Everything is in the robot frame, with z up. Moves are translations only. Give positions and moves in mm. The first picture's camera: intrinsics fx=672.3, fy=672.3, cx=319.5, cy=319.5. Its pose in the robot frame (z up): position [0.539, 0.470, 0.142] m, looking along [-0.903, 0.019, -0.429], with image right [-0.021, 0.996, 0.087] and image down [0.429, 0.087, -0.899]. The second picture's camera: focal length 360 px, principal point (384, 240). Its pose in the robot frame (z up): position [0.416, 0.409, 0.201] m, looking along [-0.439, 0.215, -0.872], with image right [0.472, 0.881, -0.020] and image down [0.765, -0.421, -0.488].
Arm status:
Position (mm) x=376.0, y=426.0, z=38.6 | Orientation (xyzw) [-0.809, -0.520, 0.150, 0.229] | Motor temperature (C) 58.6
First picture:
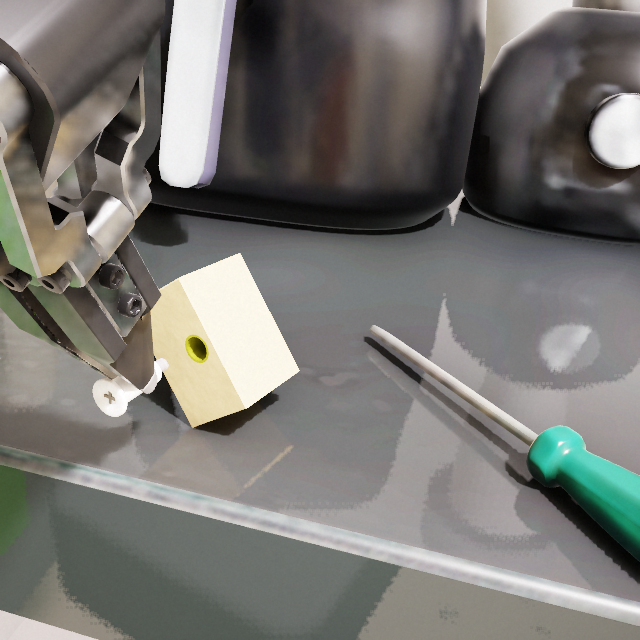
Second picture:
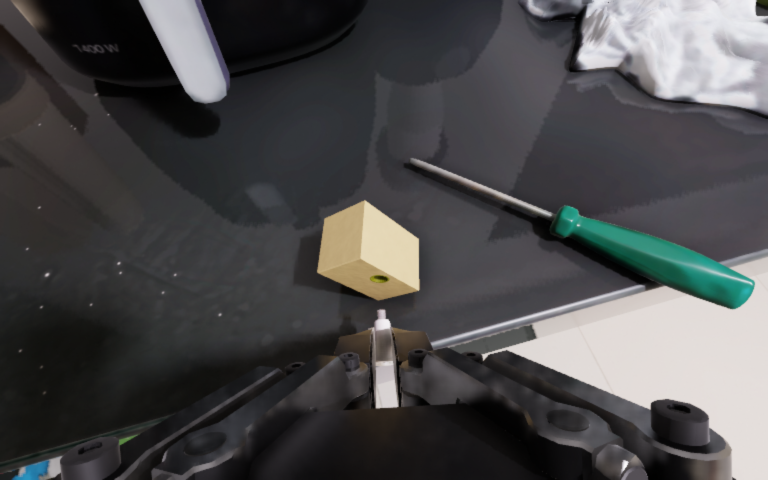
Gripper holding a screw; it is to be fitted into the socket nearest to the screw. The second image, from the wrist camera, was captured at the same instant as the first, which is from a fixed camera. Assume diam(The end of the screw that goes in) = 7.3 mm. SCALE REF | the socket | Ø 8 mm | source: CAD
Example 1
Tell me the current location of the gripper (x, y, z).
x=376.0, y=426.0, z=38.6
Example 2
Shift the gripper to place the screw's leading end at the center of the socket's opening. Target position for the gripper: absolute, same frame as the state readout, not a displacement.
x=361.2, y=432.8, z=36.1
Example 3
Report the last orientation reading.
[-0.809, -0.520, 0.150, 0.229]
